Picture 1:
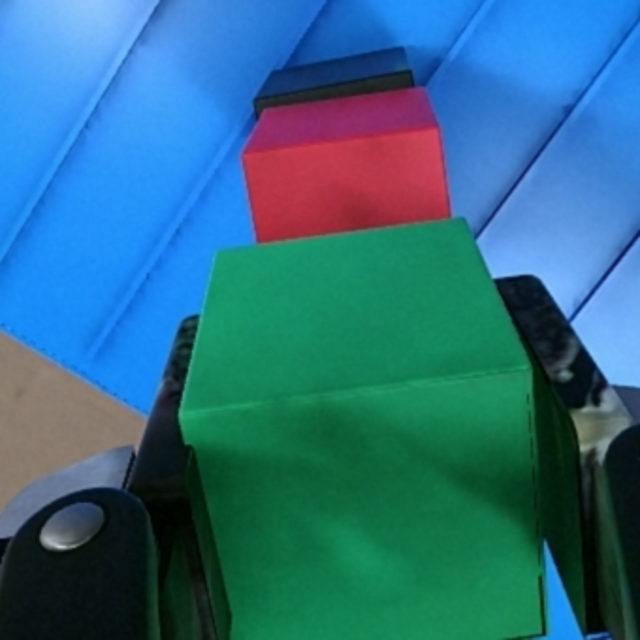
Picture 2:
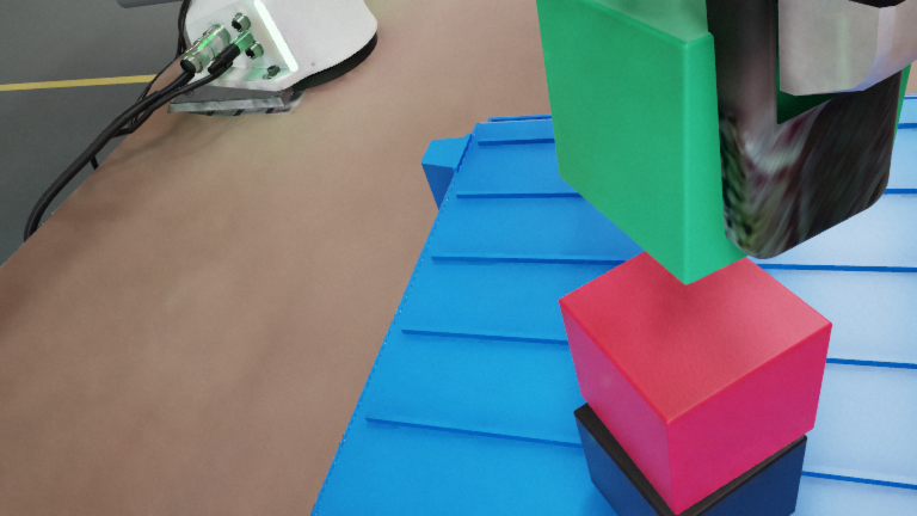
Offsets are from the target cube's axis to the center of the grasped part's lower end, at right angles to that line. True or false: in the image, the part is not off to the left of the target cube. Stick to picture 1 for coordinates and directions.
True

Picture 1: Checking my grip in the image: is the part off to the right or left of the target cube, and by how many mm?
Right, 1 mm

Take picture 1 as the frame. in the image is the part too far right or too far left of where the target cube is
too far right

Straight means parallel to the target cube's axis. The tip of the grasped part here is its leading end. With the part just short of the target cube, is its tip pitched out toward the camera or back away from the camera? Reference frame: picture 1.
Out toward the camera

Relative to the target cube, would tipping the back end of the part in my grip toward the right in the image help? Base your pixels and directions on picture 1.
No

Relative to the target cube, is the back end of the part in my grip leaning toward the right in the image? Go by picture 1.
Yes

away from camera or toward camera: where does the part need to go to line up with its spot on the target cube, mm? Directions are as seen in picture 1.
toward camera, 5 mm

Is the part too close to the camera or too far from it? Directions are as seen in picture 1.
Too far

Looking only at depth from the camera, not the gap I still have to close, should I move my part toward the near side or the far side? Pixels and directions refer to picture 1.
Toward the near side.
